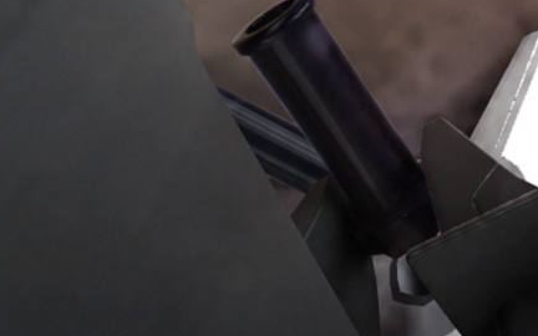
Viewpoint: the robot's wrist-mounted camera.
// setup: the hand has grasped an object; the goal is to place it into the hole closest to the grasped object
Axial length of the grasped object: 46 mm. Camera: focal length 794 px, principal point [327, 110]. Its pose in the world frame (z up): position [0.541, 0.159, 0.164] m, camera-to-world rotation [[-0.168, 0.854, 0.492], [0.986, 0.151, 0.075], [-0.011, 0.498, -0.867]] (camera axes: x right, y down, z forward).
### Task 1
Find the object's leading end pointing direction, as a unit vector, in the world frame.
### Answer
[0.73, 0.68, 0.11]

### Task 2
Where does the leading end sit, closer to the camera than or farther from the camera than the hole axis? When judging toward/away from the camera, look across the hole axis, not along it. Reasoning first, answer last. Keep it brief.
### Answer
Leading end at [414, 223], hole at [436, 248]
Gap along the axis ≈ 9.8 mm
Pushed straight in, it lands at [450, 253]
Its miss has a component of 14.4 px closer to the camera
Scale that way ≈ 2.92 px/mm
Offset = 14.4 / 2.92 = 4.9 mm
Final answer: Closer

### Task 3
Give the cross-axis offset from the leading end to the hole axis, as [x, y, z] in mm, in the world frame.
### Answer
[2.5, -1.7, -4.0]

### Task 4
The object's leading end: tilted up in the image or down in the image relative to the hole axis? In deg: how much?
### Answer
Down, 14 degrees

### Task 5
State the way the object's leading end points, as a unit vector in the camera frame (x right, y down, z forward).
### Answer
[0.54, 0.78, 0.31]

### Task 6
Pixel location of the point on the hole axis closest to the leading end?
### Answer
[400, 219]

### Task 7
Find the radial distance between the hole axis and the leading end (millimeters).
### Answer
5.0 mm
